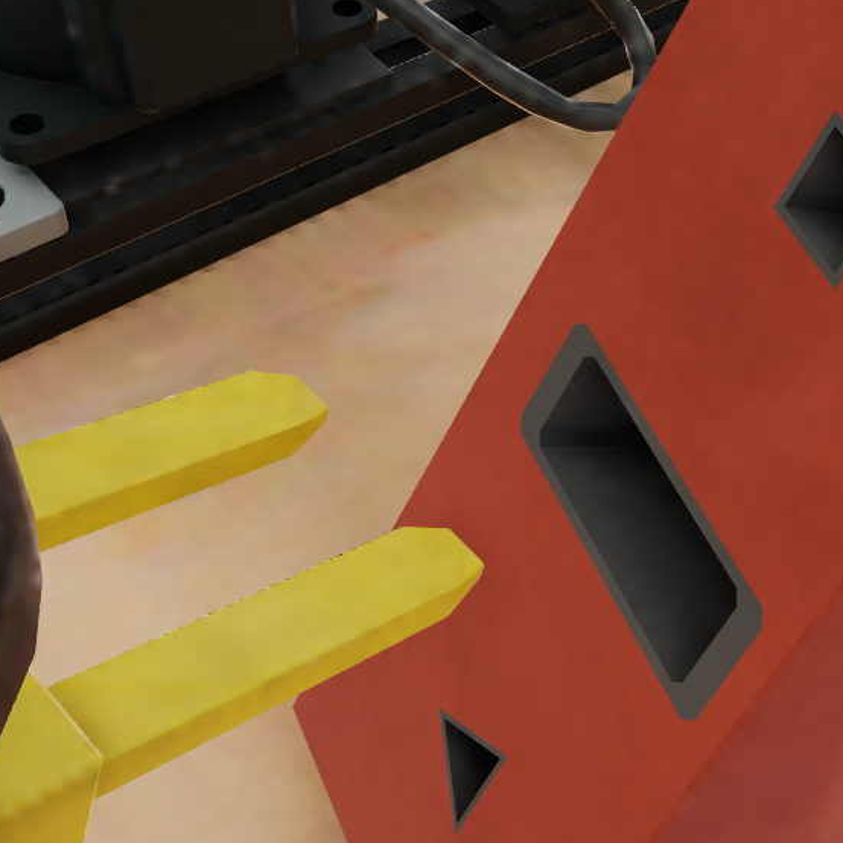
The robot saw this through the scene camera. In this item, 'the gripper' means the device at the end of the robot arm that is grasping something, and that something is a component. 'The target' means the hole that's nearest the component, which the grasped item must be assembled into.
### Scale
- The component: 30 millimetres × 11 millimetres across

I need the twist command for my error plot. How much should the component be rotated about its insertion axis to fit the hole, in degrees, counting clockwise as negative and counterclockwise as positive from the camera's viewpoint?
-3°
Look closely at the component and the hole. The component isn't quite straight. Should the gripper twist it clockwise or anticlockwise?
clockwise
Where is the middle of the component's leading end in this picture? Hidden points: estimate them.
(387, 473)
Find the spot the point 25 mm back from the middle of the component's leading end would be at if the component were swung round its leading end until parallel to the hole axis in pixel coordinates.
(53, 481)
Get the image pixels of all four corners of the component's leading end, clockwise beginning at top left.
(295, 366), (492, 563), (483, 585), (289, 389)
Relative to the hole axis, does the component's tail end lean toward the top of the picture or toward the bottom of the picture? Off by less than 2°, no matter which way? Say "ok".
down
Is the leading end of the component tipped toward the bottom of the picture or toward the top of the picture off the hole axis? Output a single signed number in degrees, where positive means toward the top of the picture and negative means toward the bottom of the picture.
18
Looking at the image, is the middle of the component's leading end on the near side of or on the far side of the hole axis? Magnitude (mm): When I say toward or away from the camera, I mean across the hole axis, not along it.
near side, 4.2 mm
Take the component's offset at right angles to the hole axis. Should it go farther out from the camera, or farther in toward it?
Farther out from the camera, 4.2 mm.
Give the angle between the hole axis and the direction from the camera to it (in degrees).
52°
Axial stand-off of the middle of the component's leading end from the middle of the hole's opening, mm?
27.3 mm
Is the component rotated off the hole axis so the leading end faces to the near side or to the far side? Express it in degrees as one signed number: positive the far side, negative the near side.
6
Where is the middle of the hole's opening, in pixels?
(631, 513)
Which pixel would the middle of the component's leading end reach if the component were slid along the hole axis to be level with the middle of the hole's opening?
(658, 465)
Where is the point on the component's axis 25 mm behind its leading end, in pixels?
(87, 597)
